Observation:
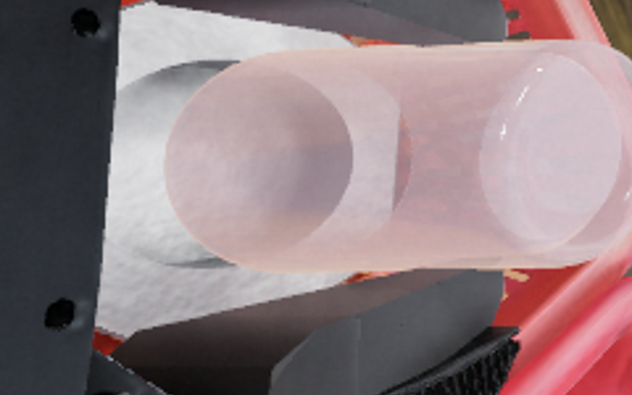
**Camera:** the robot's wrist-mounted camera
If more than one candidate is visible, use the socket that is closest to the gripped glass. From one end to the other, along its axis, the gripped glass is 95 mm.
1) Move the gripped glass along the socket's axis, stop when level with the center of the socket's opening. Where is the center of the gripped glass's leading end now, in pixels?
(242, 160)

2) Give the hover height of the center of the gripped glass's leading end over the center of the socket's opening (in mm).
39.2

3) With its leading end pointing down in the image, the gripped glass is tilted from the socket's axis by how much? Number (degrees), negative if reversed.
-1

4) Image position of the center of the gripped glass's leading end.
(306, 158)

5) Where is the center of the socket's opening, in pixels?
(229, 162)

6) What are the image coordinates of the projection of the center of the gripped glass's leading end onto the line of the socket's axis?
(292, 160)

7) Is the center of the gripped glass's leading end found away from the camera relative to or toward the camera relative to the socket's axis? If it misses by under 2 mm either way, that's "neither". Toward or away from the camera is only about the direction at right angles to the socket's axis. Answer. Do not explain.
Away

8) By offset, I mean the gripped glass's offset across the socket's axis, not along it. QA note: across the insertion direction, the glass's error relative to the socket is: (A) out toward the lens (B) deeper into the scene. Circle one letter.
B

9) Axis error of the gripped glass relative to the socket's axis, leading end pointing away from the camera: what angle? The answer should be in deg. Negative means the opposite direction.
-10

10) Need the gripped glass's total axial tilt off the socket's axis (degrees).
10
